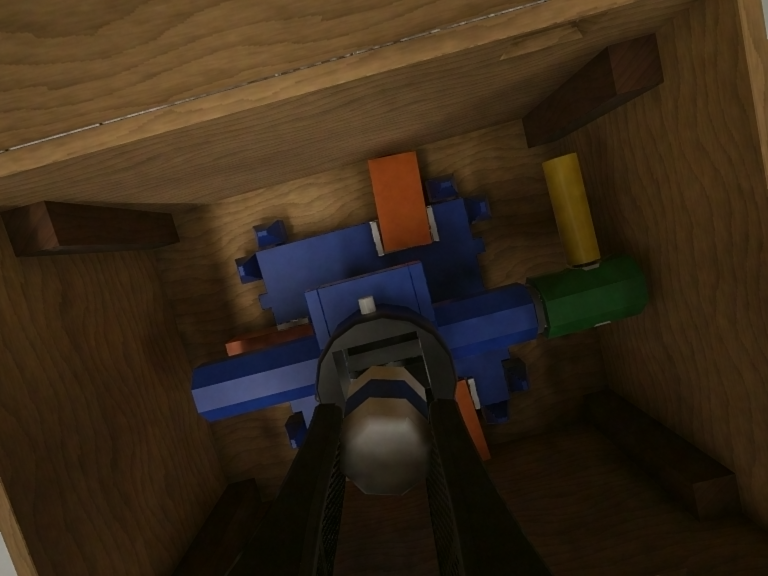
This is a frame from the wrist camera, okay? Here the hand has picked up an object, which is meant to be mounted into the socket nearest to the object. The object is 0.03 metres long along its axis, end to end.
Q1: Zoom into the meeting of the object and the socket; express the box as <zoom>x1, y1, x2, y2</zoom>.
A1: <zoom>250, 270, 490, 510</zoom>
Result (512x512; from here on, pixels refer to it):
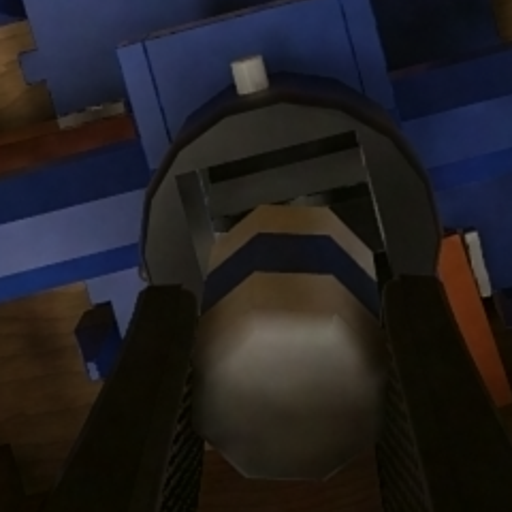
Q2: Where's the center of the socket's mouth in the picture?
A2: [290, 247]
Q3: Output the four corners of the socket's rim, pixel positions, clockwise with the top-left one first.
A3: [173, 175], [357, 128], [406, 317], [226, 362]
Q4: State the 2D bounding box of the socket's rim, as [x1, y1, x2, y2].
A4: [173, 128, 406, 362]
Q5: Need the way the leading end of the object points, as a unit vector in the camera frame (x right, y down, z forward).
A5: [0.01, -0.27, 0.96]
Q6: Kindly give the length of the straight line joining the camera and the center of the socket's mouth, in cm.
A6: 14.6 cm
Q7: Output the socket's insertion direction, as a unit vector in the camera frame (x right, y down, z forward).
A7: [0.00, -0.12, 0.99]
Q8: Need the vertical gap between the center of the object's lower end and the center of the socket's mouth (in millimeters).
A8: 9 mm
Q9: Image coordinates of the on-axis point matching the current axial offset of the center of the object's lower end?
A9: [291, 268]
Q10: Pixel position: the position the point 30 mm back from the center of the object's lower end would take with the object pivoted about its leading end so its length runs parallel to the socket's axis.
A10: [292, 370]
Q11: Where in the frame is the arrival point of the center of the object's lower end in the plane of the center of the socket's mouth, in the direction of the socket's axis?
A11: [290, 249]
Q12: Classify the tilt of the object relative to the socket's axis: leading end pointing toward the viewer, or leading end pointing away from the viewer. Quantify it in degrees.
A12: toward, 9°
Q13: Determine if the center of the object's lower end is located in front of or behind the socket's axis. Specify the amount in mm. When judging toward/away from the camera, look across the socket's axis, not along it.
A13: 0 mm
